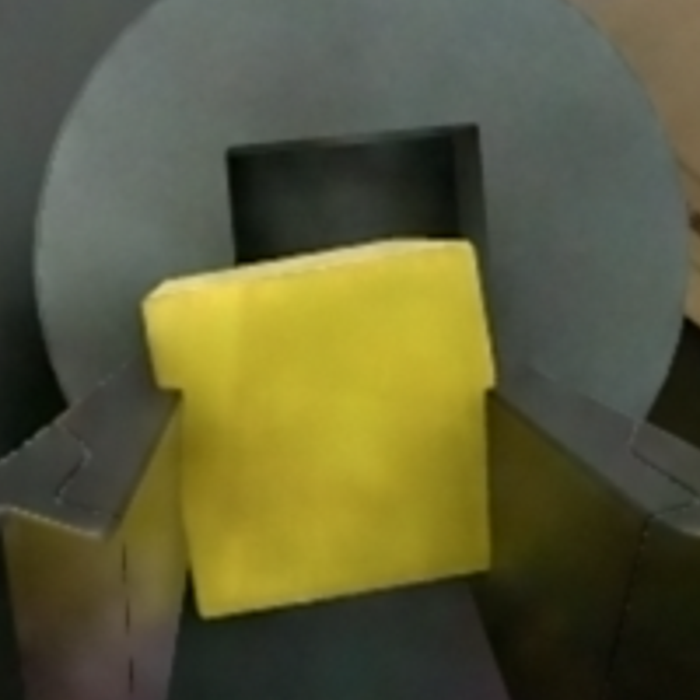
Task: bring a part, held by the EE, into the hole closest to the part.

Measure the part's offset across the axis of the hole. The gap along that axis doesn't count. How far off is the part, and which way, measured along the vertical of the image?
17.1 mm toward the bottom
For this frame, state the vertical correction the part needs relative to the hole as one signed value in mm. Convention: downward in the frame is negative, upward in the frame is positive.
+17.1 mm
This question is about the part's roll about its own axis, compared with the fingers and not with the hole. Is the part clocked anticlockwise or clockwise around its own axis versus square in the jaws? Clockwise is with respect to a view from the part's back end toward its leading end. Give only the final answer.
anticlockwise
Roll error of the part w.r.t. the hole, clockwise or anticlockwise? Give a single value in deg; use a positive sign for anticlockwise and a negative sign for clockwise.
5
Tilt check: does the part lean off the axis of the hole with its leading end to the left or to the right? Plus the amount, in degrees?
right, 1°
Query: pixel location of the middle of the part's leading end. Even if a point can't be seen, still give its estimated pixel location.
(300, 376)
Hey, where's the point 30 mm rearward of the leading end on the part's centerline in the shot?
(325, 423)
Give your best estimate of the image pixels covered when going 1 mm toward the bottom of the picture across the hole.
6.8
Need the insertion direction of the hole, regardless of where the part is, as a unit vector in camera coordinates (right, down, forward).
[0.00, -0.04, 1.00]
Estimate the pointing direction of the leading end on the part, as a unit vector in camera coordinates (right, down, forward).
[0.01, -0.06, 1.00]
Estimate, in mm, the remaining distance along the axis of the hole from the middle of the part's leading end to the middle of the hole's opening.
Hard to tell from nearly end-on: probably 0 to 4 mm. A side view would settle it.
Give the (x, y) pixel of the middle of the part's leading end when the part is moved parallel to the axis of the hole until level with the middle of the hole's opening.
(299, 375)
